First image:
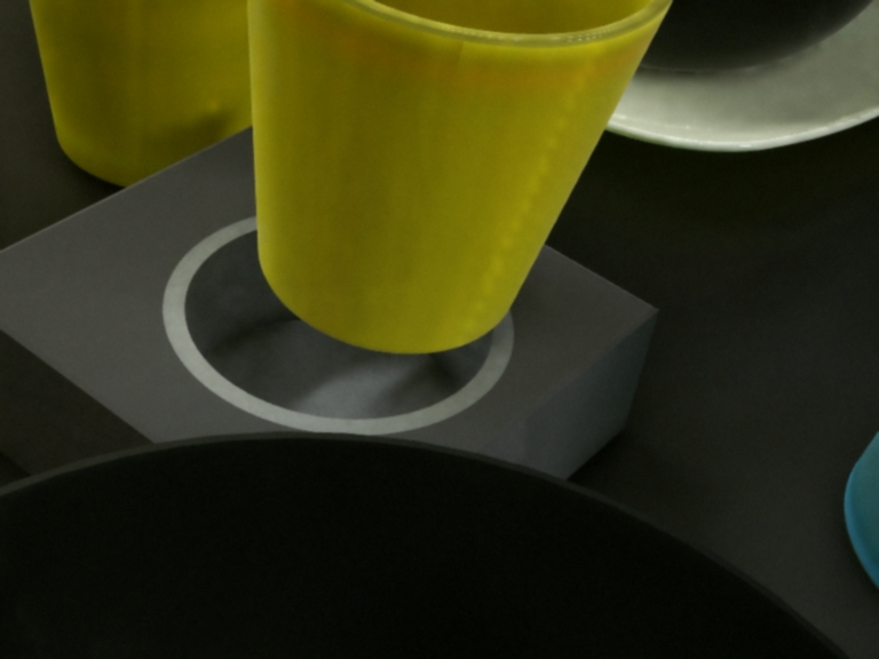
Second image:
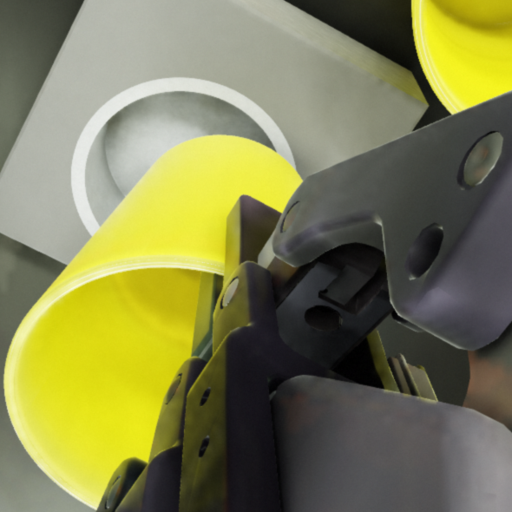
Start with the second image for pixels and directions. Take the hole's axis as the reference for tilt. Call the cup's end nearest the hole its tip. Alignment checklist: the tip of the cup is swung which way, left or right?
right
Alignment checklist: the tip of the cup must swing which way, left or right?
left
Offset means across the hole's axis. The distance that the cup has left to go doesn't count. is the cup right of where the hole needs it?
yes
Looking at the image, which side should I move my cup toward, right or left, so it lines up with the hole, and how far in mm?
Left, 15 mm
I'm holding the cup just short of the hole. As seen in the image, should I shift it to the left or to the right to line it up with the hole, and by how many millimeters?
To the left, 15 mm
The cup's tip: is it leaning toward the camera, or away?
toward
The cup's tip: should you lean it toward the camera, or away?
away
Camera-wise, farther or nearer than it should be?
Farther
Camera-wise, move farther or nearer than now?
Nearer
